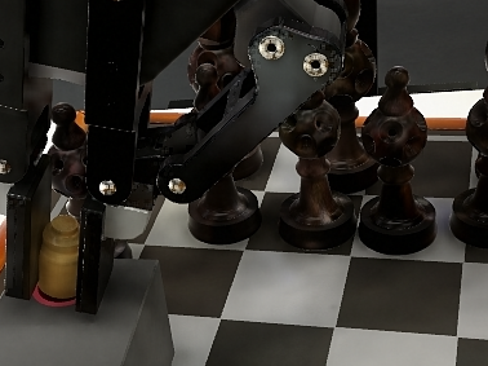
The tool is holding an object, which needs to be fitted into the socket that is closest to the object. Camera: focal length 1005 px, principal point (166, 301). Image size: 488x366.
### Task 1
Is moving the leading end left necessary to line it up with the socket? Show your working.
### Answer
Leading end at (61, 283), socket at (65, 284)
Gap along the axis ≈ 2.0 mm
Pushed straight in, it lands at (62, 288)
Its miss has a component of 3.7 px left
Scale that way ≈ 3.31 px/mm
Offset = 3.7 / 3.31 = 1.1 mm
=> no
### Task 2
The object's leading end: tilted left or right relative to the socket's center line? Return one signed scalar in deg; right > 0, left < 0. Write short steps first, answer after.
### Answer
Leading end at (61, 283)
20 mm back along its center line: (64, 231)
If it were straight, that would be at (47, 229)
The difference has a component of 15.5 px right
At about 3.48 px/mm, that's 15.5 / 3.48 = 4.5 mm
Its top leans asin(4.5 / 20) = 13° that way, so its leading end points left
=> -13
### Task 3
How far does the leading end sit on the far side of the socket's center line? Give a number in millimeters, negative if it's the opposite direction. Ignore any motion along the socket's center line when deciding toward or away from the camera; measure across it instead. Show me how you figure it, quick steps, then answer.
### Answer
Leading end at (61, 283), socket at (65, 284)
Gap along the axis ≈ 2.0 mm
Pushed straight in, it lands at (62, 288)
Its miss has a component of 3.9 px toward the camera
Scale that way ≈ 1.98 px/mm
Offset = 3.9 / 1.98 = 2.0 mm
=> -2.0
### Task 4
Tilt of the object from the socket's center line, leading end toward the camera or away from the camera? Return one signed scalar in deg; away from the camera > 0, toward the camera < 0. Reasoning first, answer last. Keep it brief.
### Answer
Leading end at (61, 283)
20 mm back along its center line: (64, 231)
If it were straight, that would be at (47, 229)
The difference has a component of 4.3 px toward the camera
At about 1.93 px/mm, that's 4.3 / 1.93 = 2.2 mm
Its top leans asin(2.2 / 20) = 6° that way, so its leading end points away from the camera
=> +6
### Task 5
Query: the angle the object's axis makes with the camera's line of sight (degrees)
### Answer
48
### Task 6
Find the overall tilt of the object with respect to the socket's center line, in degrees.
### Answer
14
